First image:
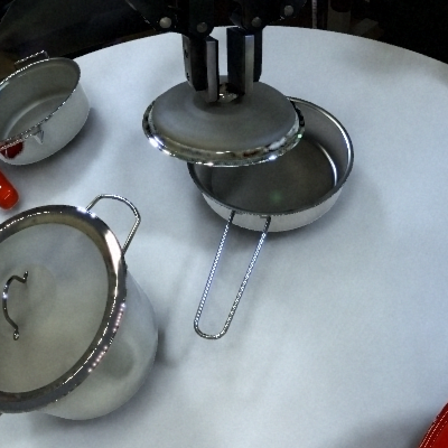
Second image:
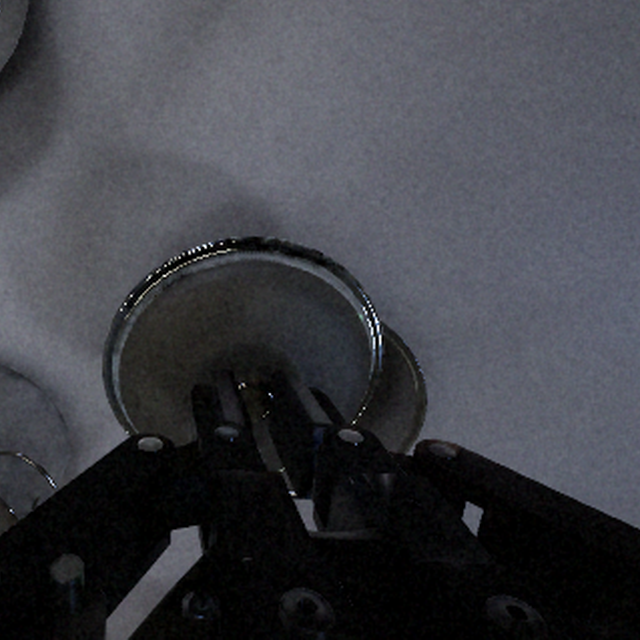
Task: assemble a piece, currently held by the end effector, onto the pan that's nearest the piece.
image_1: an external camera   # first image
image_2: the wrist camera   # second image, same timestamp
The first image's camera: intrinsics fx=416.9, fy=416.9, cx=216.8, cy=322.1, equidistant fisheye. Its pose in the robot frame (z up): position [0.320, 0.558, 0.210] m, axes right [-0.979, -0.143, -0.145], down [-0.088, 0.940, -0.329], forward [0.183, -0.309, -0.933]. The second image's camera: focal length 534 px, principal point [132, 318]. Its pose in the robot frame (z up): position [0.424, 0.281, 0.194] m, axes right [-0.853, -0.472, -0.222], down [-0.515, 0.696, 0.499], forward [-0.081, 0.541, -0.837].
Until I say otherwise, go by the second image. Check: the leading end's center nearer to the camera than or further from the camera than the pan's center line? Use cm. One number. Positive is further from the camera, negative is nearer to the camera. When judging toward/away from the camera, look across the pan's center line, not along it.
-2.58

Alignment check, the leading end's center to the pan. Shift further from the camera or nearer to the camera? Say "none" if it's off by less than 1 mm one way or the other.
further

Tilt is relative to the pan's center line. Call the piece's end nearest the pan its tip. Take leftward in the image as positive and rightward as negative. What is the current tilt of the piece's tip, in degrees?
12°

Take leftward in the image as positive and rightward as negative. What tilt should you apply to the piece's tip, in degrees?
-12°

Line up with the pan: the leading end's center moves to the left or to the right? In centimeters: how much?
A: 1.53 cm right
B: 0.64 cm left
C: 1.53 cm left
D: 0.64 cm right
A

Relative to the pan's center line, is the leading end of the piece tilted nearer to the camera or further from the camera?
further

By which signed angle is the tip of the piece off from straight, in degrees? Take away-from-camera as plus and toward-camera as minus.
+5°
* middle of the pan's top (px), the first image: [269, 147]
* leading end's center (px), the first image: [223, 116]
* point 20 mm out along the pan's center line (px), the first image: [267, 123]
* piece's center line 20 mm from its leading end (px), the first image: [224, 87]
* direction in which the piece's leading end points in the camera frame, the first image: [-0.01, 0.48, 0.88]
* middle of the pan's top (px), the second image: [282, 407]
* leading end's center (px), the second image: [240, 370]
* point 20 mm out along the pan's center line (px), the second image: [283, 444]
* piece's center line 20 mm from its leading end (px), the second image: [250, 403]
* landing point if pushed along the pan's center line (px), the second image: [242, 349]
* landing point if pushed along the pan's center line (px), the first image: [226, 131]
